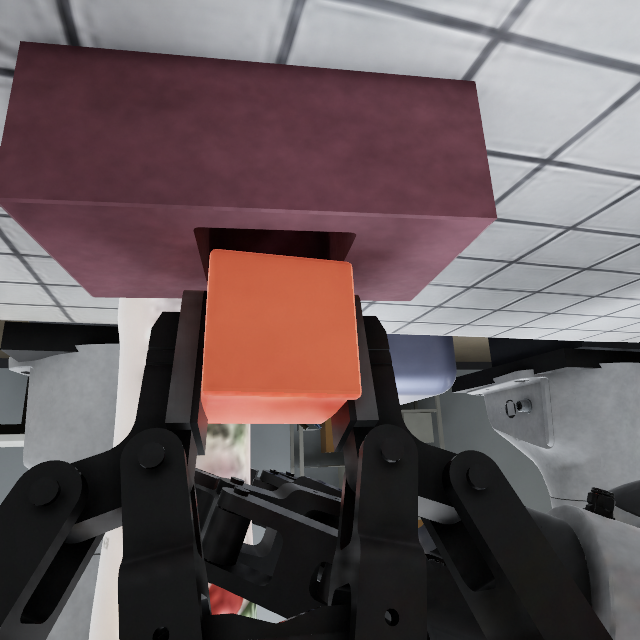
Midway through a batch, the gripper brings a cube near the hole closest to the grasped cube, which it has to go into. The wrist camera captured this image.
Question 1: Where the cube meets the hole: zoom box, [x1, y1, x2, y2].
[140, 170, 450, 480]
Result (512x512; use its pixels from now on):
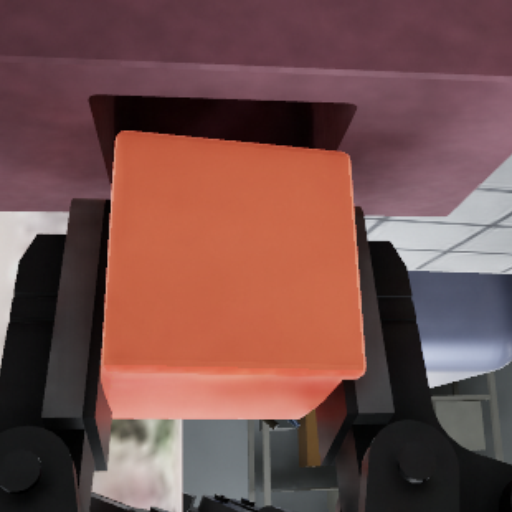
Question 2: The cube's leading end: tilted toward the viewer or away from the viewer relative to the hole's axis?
Away
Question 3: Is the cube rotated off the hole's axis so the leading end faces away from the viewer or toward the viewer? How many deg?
6° away
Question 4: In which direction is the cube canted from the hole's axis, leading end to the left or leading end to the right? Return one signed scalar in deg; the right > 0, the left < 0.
0
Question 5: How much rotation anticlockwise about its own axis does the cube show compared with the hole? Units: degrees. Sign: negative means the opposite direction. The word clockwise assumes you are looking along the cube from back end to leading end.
-7
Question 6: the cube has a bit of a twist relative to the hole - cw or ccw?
cw
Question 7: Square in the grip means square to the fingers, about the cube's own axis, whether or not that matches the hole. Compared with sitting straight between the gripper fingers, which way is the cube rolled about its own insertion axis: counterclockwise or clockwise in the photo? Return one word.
clockwise
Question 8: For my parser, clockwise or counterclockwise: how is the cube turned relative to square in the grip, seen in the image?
clockwise
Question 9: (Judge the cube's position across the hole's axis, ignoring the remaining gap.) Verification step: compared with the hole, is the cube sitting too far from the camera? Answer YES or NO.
YES
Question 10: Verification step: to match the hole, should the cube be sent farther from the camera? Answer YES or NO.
NO
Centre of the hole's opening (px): (220, 153)
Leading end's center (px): (219, 191)
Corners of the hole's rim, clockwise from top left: (86, 94), (359, 103), (315, 195), (112, 192)
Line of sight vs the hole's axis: 67°
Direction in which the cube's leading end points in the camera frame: [-0.04, -0.92, 0.38]
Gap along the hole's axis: 6.2 mm
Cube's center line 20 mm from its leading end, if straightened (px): (220, 308)
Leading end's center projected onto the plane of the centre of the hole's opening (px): (219, 157)
